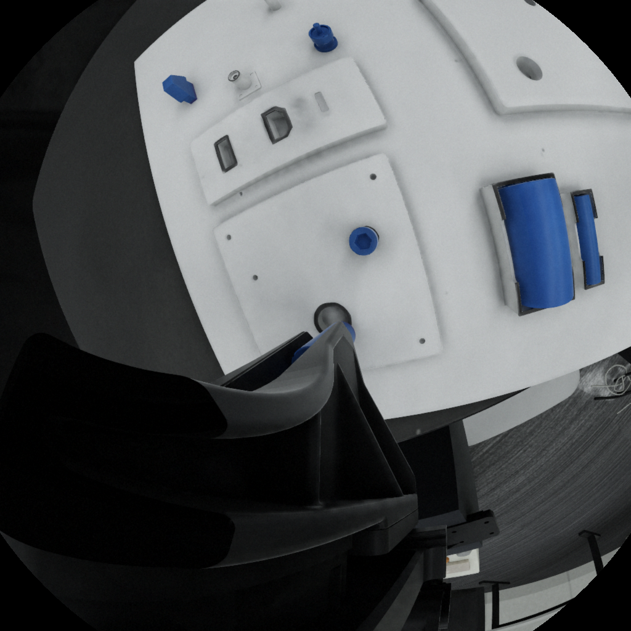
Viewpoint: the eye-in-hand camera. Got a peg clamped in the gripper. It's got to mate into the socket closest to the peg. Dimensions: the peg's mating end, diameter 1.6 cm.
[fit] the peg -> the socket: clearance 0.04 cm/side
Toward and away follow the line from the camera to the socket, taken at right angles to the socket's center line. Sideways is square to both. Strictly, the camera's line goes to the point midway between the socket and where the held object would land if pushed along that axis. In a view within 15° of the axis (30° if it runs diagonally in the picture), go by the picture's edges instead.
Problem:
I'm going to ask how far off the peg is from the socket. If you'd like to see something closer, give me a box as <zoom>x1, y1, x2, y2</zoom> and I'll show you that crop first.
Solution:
<zoom>300, 270, 400, 370</zoom>
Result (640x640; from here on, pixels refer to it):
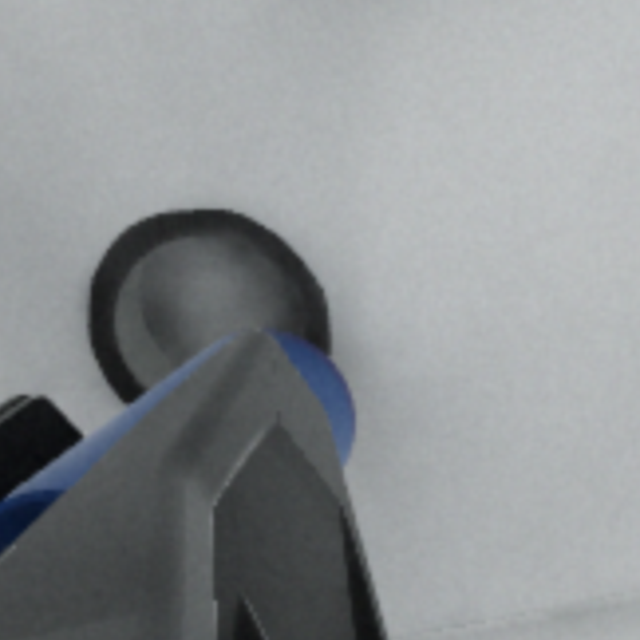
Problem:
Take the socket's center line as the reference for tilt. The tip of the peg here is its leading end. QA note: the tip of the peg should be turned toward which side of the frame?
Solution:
Left
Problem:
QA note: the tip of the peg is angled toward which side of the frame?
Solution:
Right
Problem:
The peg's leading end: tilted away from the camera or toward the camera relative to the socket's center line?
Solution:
Away
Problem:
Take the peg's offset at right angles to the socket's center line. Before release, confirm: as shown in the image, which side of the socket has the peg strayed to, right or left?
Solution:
Right
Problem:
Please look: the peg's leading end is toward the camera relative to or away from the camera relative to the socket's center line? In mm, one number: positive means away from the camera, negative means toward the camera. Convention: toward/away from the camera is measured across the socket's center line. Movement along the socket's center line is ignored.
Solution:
3.1
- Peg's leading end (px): [267, 417]
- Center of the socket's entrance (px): [208, 329]
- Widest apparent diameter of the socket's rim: 196 px
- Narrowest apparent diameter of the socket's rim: 178 px
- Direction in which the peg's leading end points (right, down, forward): [0.35, -0.17, 0.92]
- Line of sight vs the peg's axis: 20 degrees
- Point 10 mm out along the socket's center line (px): [180, 370]
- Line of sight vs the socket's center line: 24 degrees
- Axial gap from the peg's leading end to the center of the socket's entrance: 2.8 mm
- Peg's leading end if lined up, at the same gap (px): [200, 340]
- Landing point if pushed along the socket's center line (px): [273, 405]
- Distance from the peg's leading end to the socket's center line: 8.9 mm
